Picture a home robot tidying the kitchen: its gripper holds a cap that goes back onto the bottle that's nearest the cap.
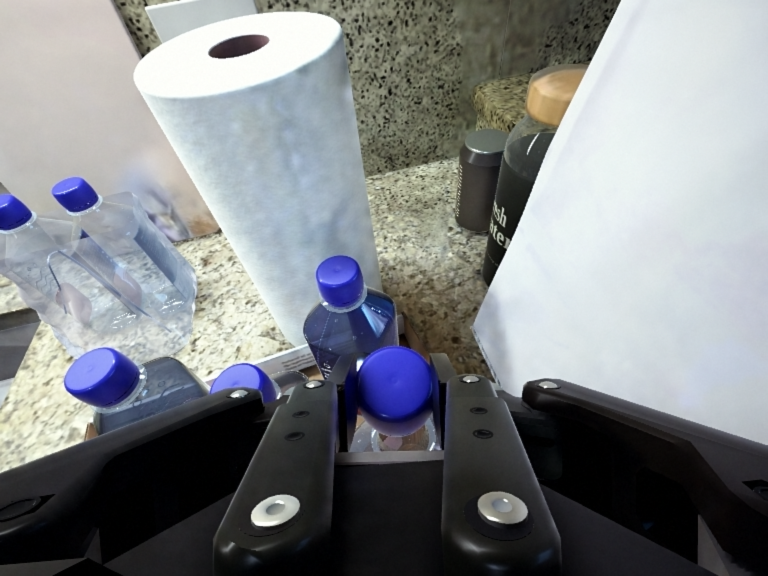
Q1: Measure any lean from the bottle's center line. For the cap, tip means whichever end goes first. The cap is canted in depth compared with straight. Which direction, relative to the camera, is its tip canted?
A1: Away from the camera
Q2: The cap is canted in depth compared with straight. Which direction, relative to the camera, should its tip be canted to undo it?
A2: Toward the camera
